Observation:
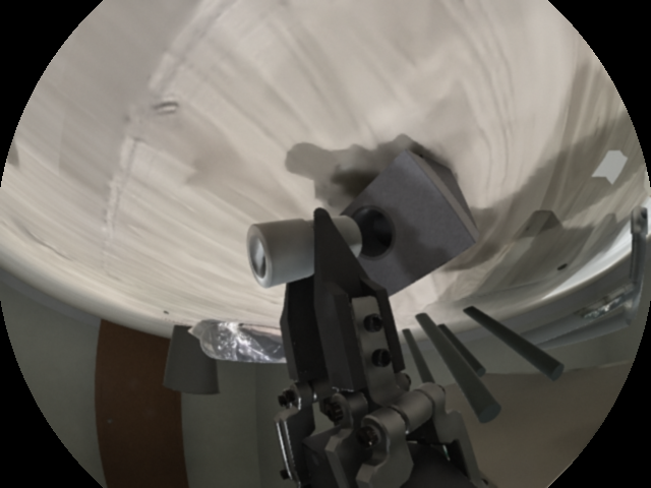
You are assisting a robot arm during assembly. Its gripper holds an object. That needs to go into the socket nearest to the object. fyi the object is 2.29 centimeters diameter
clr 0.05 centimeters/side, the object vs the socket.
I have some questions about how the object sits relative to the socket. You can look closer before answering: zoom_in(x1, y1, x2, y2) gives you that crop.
zoom_in(240, 150, 460, 370)
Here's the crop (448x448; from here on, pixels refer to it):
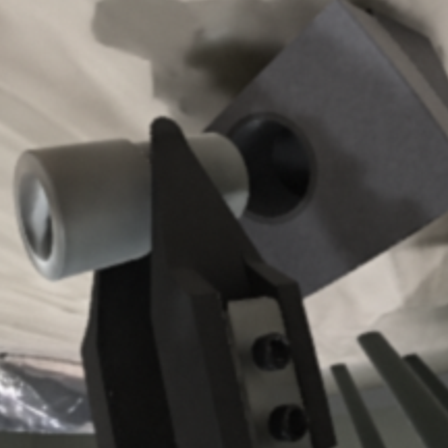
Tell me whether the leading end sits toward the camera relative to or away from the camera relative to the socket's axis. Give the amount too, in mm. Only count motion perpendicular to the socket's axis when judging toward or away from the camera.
3 mm away
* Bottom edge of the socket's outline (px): (277, 217)
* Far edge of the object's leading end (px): (187, 187)
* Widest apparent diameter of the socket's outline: 98 px
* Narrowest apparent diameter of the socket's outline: 83 px
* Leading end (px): (215, 179)
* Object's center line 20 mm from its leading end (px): (139, 195)
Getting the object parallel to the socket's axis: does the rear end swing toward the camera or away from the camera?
Toward
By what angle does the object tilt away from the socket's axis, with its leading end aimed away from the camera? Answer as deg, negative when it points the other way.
-11
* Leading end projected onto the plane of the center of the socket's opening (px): (253, 170)
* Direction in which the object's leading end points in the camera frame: [0.79, -0.16, 0.59]
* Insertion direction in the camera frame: [0.66, -0.17, 0.74]
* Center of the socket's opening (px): (265, 169)
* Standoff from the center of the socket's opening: 16 mm
